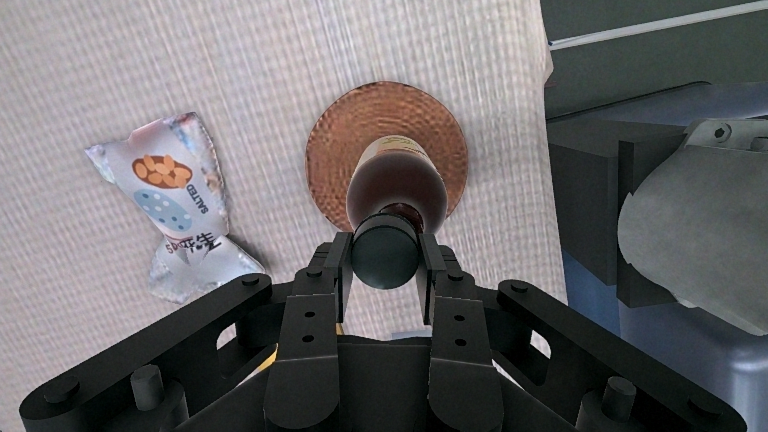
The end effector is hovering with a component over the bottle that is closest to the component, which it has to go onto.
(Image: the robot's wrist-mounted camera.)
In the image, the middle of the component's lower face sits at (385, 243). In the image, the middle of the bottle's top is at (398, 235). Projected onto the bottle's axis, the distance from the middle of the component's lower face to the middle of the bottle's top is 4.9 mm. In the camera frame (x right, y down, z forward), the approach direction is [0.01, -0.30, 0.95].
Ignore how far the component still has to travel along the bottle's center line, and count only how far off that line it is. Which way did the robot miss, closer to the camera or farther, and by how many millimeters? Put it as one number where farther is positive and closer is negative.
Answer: +1.8 mm
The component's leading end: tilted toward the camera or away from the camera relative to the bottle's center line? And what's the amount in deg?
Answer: toward, 0.6 degrees
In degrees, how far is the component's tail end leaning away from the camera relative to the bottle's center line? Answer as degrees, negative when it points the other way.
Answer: 0.6
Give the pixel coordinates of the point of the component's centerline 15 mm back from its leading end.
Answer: (384, 257)
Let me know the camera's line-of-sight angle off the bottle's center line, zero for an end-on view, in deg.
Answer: 20.4 degrees
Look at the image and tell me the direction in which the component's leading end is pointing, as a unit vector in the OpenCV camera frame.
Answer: [0.02, -0.31, 0.95]
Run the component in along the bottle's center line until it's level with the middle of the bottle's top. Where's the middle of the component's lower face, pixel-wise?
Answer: (385, 239)
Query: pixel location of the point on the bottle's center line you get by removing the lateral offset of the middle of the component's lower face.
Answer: (399, 239)
